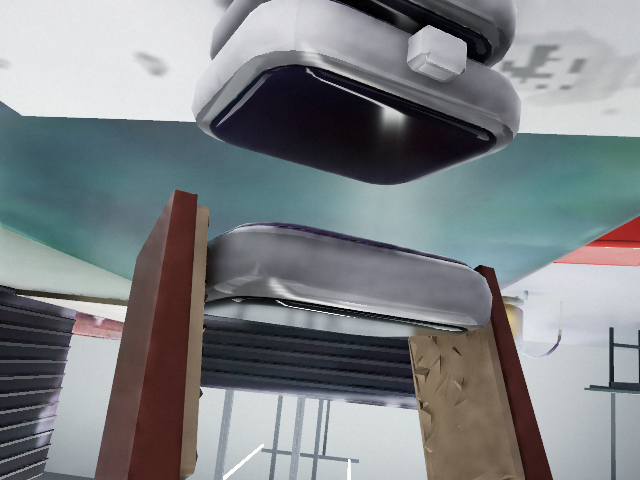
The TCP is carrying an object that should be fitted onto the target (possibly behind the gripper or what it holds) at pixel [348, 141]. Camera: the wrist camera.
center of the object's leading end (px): [331, 247]
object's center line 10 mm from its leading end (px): [326, 301]
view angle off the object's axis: 78.1°
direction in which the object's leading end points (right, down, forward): [0.10, -0.97, 0.22]
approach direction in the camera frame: [0.10, -0.97, 0.21]
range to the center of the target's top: 10.5 cm
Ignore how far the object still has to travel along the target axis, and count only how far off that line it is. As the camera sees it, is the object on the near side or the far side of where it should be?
the far side
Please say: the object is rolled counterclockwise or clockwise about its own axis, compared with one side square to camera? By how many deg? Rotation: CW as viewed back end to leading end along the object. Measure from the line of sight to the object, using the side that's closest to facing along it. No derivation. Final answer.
clockwise, 27.7°
